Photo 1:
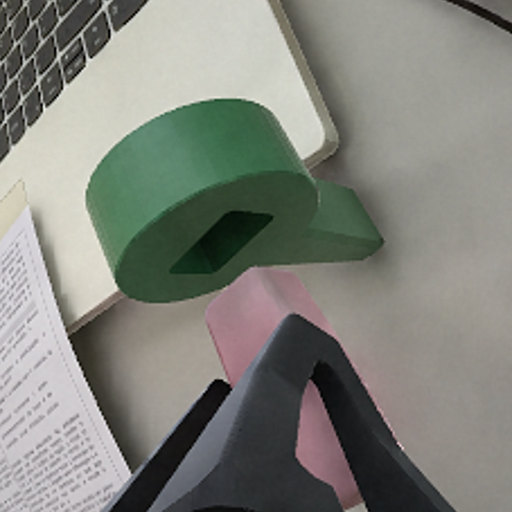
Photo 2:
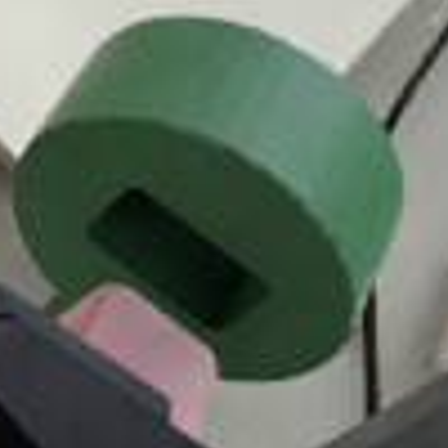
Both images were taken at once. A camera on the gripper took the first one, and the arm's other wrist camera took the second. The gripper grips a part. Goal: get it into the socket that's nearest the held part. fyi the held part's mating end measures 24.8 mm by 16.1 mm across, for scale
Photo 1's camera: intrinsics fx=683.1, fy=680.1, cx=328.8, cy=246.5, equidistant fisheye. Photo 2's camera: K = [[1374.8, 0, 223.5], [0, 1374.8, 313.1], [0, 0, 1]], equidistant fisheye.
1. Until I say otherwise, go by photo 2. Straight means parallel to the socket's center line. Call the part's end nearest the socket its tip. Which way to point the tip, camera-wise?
Toward the camera.

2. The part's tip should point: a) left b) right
b

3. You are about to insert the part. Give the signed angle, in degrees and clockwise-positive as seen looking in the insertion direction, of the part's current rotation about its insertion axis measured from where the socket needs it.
+3°

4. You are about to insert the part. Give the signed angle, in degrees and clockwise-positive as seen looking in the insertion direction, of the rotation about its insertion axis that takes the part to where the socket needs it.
-3°

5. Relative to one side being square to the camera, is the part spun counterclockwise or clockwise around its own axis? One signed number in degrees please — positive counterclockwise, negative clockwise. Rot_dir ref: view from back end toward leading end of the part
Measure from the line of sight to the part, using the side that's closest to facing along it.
-19
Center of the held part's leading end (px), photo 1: [245, 287]
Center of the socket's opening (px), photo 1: [221, 244]
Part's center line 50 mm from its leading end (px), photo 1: [338, 462]
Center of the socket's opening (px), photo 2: [176, 262]
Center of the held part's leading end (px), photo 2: [141, 330]
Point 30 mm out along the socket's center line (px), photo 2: [93, 411]
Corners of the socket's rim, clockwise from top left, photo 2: [80, 233], [133, 182], [277, 291], [215, 334]
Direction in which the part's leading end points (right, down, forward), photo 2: [0.30, -0.74, 0.60]
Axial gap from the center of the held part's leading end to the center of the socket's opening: 13.8 mm
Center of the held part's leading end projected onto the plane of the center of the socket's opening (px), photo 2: [178, 265]
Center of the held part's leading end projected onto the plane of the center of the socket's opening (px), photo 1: [223, 243]

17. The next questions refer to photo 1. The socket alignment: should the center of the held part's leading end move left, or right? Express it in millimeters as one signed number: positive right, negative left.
-0.6
